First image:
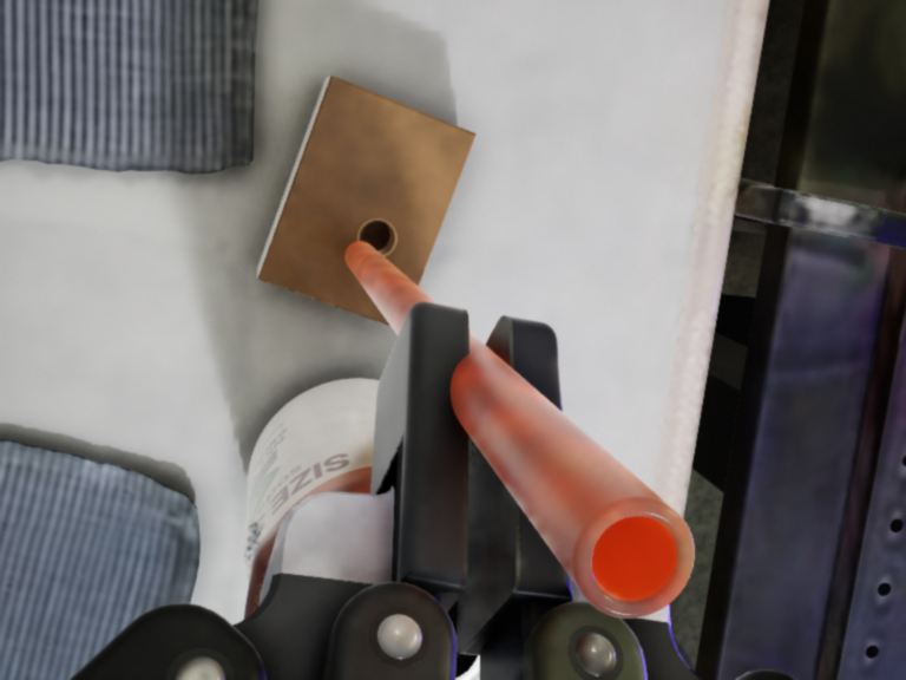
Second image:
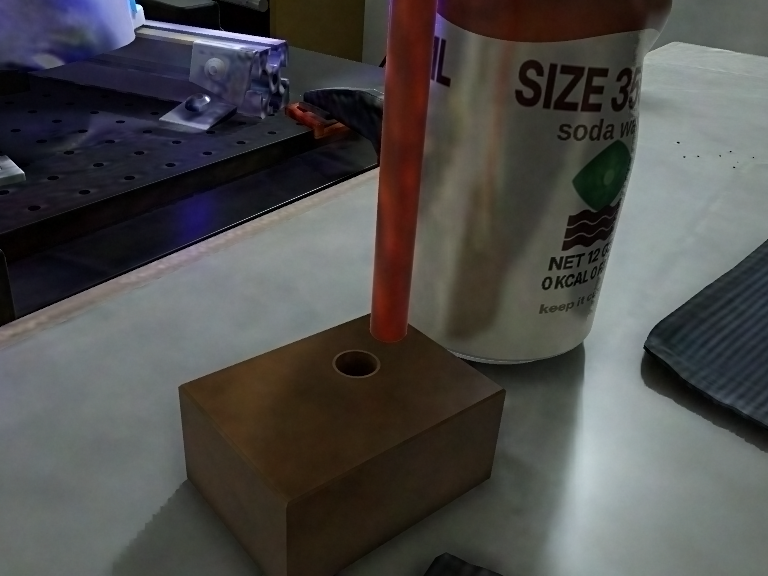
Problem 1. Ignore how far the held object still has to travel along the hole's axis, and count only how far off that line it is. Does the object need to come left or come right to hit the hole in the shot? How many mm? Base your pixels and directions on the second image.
Left, 6.9 mm
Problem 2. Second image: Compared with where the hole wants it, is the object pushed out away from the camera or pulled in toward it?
Pushed out
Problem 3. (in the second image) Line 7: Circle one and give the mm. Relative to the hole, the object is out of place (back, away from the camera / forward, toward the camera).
Back, away from the camera, 0.9 mm
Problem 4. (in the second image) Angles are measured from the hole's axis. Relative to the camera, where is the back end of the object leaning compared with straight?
Toward the camera
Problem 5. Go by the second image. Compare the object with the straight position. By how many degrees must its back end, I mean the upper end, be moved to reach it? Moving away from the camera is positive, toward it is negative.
+2°
